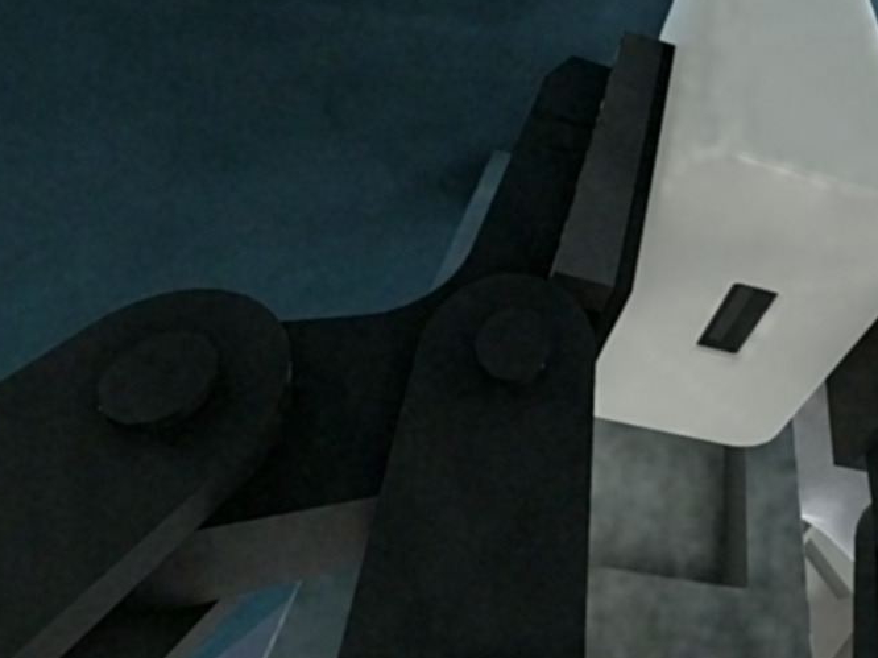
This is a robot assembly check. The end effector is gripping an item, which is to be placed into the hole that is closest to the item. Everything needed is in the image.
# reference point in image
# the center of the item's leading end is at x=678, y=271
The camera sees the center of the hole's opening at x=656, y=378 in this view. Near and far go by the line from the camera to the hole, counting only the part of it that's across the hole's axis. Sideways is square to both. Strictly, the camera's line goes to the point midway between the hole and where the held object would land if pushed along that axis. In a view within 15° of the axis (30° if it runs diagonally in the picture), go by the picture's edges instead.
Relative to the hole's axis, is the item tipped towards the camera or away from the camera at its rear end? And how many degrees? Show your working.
If it were straight, the item would be seen about 41° from end-on
It's seen about 39° from end-on
Its rear end leans 41 - 39 = 2° towards the camera, so its leading end points away from the camera
So: towards, 2°

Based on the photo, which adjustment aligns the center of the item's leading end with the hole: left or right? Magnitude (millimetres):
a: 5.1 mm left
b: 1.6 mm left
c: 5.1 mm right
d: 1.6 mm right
c

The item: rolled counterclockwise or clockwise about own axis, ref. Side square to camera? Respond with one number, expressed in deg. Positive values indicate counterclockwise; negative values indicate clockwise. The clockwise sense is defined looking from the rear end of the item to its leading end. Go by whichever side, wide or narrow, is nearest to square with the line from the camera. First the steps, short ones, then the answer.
Across its leading end, its midline runs from x=603, y=252 to x=749, y=289
Square to the camera, that would run from x=611, y=232 to x=746, y=311
So it's rolled about 19° counterclockwise
So: 19

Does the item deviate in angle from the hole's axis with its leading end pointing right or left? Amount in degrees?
left, 1°

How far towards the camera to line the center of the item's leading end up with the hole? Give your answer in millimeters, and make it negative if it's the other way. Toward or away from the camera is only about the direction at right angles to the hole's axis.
5.3

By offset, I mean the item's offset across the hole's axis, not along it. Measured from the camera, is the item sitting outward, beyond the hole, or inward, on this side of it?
Outward
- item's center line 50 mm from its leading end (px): x=807, y=31
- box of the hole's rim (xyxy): [519, 231, 748, 590]
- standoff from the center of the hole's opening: 19.2 mm
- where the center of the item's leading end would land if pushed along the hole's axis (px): x=644, y=337
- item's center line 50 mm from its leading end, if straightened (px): x=802, y=24
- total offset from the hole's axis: 7.3 mm
